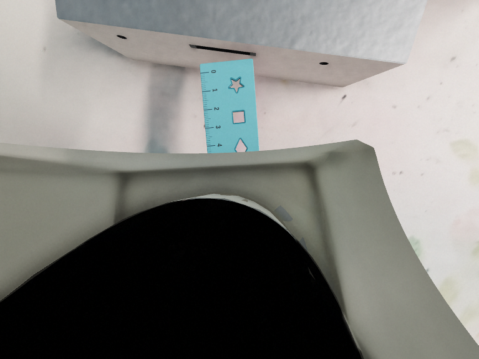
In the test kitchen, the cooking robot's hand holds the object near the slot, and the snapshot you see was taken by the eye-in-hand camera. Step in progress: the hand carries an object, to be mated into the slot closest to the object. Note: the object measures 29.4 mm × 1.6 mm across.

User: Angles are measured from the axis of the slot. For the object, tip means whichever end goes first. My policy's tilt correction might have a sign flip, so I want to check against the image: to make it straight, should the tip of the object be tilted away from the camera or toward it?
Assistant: The tip should be tilted toward the camera.
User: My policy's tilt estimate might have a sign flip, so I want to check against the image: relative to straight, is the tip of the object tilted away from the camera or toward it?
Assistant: The tip is tilted away from the camera.
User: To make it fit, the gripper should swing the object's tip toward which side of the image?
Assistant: Right
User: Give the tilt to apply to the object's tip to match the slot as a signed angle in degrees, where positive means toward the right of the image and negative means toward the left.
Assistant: +10°
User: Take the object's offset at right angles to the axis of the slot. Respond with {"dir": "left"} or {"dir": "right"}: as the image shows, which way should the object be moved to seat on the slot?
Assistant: {"dir": "left"}
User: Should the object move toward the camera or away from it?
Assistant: away
